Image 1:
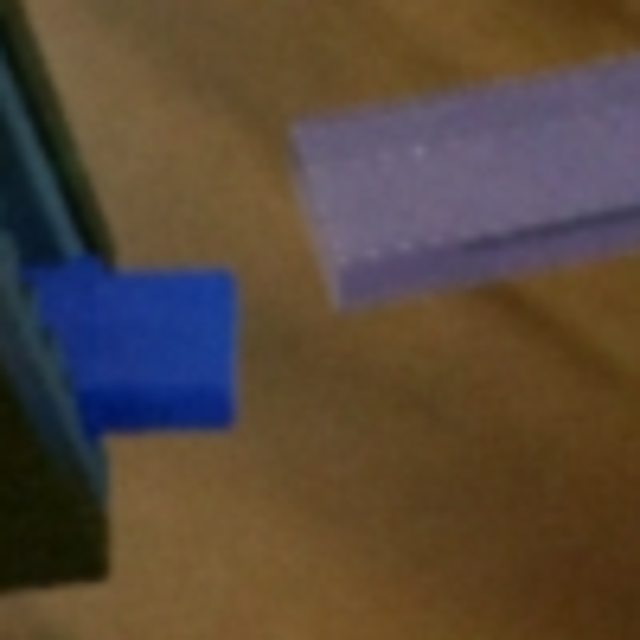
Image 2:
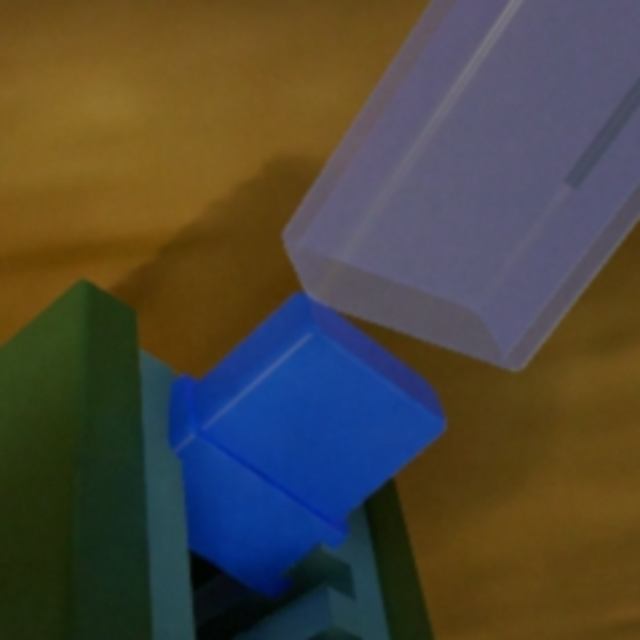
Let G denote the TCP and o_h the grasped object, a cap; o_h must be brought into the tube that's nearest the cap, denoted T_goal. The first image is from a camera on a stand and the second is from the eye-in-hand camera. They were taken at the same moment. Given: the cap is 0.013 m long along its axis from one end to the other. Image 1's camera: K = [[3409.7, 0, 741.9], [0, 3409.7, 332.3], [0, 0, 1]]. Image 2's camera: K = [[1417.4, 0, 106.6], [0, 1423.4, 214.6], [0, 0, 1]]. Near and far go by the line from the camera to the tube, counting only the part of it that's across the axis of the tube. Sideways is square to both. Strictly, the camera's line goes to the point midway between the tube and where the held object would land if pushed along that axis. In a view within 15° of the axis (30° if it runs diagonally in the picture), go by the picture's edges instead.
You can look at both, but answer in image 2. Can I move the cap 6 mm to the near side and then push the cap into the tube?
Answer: No. Swing the cap's rear end 12° right and 7° to the far side, pivoting on its leading end. Turn it 8° clockwise, as seen from its rear end. Then make that move, and slide it straight in.
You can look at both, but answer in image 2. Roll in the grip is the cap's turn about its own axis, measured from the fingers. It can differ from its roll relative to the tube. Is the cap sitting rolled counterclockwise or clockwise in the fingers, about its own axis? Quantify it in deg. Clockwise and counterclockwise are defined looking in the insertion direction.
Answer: 7° counterclockwise
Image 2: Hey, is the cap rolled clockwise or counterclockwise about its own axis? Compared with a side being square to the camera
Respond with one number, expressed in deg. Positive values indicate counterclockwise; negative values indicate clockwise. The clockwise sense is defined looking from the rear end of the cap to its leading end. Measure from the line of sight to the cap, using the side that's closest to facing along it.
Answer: -34
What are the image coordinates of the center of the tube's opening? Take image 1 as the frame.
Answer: (313, 216)
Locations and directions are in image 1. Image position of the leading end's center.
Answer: (235, 349)
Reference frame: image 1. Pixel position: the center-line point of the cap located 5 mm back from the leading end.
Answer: (141, 351)
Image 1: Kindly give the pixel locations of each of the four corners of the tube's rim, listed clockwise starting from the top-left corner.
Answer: (291, 128), (335, 263), (335, 306), (291, 172)
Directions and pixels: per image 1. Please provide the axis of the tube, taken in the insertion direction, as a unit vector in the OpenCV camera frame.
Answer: [0.94, -0.20, 0.26]
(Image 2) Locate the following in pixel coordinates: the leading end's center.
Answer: (376, 356)
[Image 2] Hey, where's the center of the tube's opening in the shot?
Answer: (400, 303)
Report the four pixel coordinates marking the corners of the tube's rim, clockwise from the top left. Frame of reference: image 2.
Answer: (290, 243), (475, 309), (510, 364), (316, 298)
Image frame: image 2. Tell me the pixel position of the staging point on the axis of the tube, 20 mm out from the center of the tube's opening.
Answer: (169, 631)
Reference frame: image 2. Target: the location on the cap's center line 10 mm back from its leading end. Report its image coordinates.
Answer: (227, 489)
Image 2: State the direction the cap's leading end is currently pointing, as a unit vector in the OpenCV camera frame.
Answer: [0.65, -0.67, -0.35]
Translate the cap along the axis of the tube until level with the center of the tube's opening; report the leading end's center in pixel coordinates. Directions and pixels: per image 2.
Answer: (440, 266)
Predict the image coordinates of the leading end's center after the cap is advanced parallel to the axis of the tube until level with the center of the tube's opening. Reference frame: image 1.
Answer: (332, 329)
